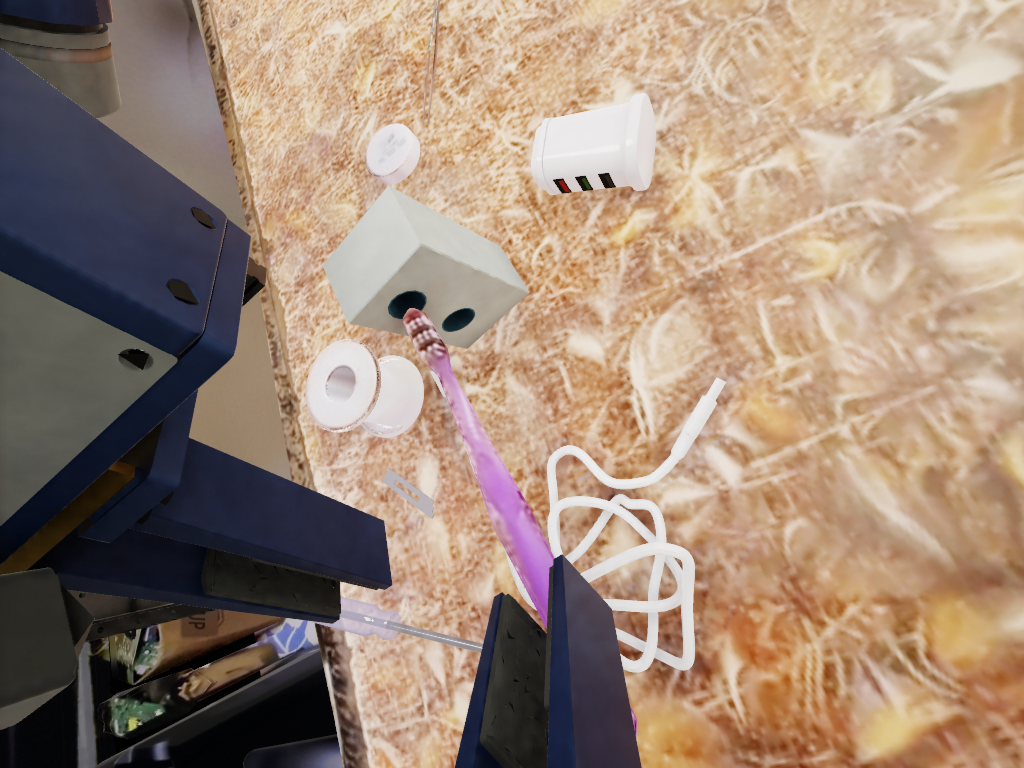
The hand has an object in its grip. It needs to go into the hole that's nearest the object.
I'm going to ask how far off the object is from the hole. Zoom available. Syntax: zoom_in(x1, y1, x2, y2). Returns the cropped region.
zoom_in(340, 260, 510, 430)
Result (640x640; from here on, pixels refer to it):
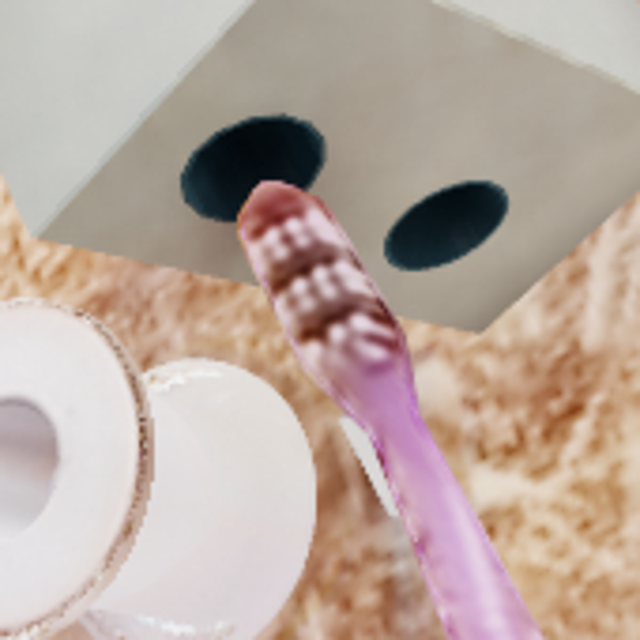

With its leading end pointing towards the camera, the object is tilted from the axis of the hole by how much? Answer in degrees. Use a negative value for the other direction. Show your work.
Leading end at (273, 199)
50 mm back along its center line: (427, 508)
If it were straight, that would be at (441, 526)
The difference has a component of 19.6 px towards the camera
At about 3.42 px/mm, that's 19.6 / 3.42 = 5.7 mm
Its back end leans asin(5.7 / 50) = 7° that way, so its leading end points away from the camera
So: -7

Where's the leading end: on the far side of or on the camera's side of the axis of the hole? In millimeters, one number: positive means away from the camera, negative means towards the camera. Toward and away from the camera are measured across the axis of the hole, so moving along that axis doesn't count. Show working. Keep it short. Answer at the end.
Leading end at (273, 199), hole at (253, 171)
Gap along the axis ≈ 3.1 mm
Pushed straight in, it lands at (263, 180)
Its miss has a component of 12.6 px away from the camera
Scale that way ≈ 4.62 px/mm
Offset = 12.6 / 4.62 = 2.7 mm
So: +2.7

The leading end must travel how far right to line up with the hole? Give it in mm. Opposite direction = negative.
-0.6

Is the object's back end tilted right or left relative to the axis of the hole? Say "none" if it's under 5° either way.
none
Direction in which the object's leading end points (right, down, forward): [-0.44, -0.77, 0.47]
